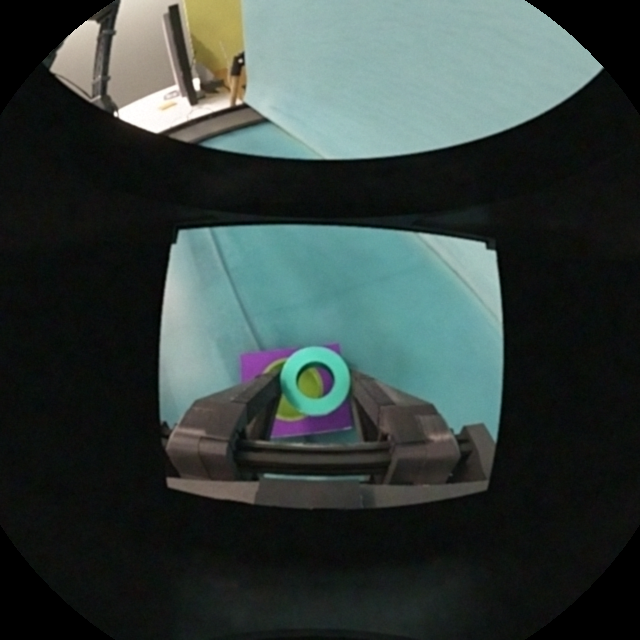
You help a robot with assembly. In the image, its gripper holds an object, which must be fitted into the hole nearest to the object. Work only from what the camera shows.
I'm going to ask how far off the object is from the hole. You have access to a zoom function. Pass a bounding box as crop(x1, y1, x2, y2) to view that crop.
crop(250, 290, 460, 500)
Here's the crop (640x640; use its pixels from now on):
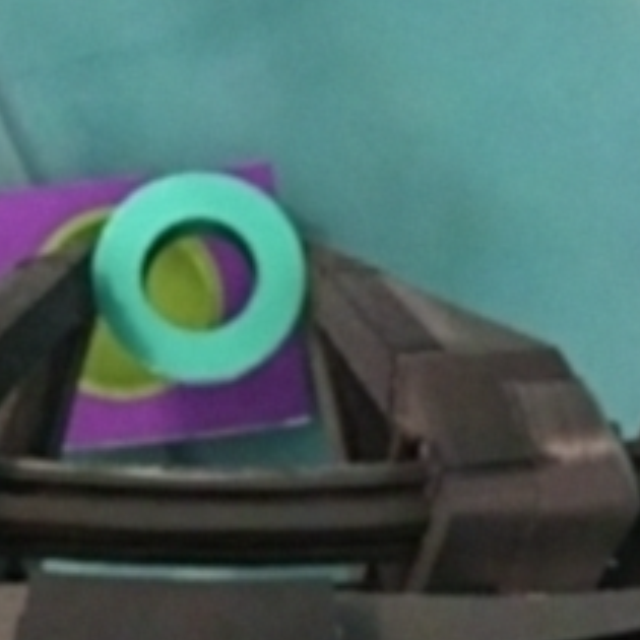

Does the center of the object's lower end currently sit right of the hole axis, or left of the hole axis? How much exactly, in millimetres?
19.6 mm right

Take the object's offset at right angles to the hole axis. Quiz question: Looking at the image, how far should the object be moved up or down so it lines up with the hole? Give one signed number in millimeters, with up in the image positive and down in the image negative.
+1.4 mm

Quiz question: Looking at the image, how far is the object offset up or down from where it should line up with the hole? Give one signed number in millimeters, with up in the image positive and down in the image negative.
-1.4 mm

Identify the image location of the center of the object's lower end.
(200, 288)

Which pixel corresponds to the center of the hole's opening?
(122, 300)

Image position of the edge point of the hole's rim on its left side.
(35, 297)

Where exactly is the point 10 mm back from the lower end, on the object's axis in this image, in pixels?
(199, 281)

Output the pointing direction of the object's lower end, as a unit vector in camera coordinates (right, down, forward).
[-0.01, 0.39, 0.92]

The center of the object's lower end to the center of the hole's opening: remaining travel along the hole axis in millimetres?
Unclear when looking along the axis: roughly 15 to 37 mm. A side view would help.

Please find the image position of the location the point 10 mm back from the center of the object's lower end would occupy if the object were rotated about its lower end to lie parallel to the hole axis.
(199, 278)

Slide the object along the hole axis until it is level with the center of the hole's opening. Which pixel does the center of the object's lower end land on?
(200, 306)

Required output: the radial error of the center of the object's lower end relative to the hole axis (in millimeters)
19.6
